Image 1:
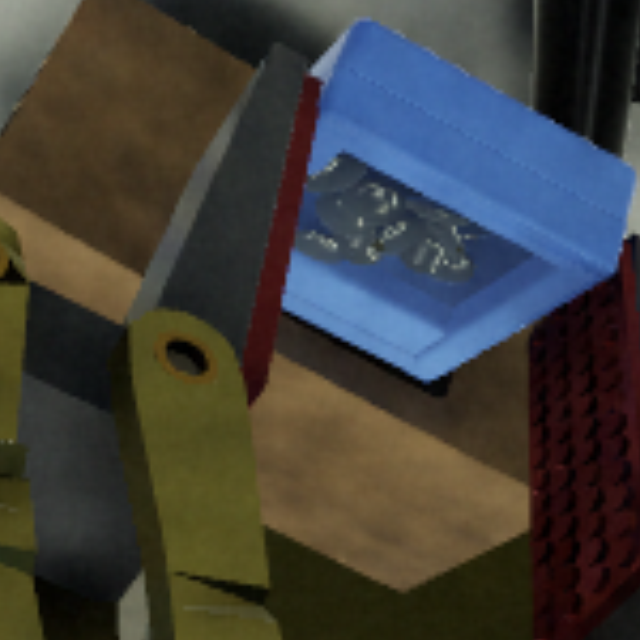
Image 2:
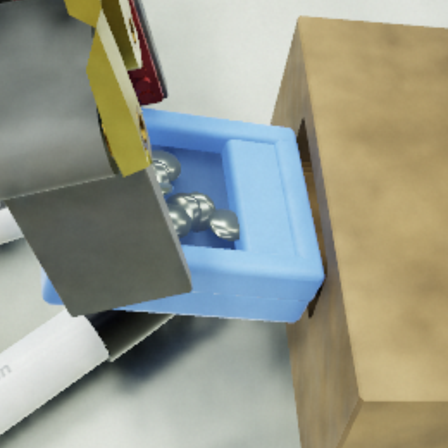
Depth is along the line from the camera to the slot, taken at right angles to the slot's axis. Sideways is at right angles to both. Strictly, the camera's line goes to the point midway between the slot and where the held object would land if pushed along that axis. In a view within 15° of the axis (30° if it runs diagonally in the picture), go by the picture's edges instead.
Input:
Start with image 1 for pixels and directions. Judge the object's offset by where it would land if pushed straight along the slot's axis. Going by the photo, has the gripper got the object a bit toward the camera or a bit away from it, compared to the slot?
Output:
A bit toward the camera, 3.1 mm.
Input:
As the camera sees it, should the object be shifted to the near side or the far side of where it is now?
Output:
the far side
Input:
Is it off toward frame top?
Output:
Yes
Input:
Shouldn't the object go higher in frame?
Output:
No
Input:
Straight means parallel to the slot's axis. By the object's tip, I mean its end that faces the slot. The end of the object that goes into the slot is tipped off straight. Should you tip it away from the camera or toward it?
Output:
toward
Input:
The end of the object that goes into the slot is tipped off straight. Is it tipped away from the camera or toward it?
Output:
away
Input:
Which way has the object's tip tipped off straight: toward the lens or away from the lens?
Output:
Away from the lens, by 8°.
